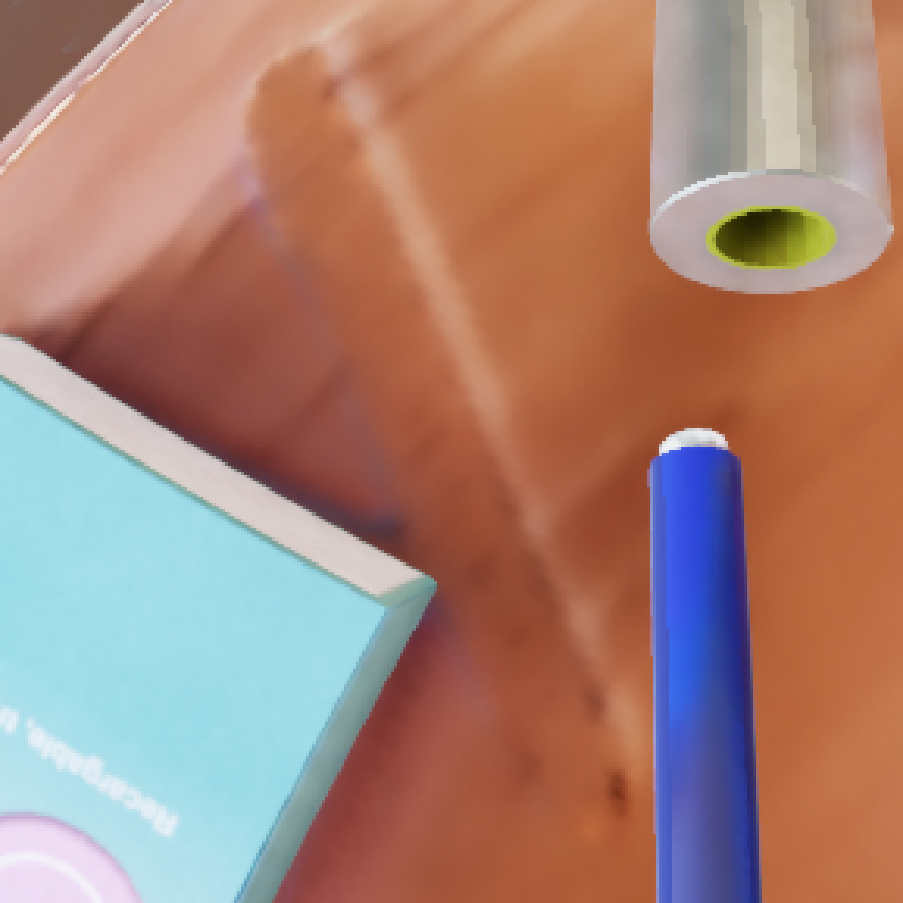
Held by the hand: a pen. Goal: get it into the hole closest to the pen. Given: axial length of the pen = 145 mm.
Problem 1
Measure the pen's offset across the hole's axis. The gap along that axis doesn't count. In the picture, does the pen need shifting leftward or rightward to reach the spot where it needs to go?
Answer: It needs shifting rightward.
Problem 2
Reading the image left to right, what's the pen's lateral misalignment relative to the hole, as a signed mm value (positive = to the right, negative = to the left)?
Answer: -8.5 mm
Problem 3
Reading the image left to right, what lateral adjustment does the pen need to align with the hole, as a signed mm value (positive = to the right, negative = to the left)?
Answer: +8.5 mm
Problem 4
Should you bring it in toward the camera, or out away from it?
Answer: Out away from it
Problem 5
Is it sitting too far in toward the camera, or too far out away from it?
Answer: Too far in toward the camera
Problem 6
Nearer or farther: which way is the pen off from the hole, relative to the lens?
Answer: Nearer
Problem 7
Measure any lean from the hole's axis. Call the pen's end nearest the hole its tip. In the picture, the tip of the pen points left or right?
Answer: left
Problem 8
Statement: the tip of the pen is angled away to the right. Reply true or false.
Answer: false
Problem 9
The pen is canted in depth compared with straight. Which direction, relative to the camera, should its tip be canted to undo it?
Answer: Toward the camera
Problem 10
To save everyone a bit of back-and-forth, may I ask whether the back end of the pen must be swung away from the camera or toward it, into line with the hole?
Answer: Away
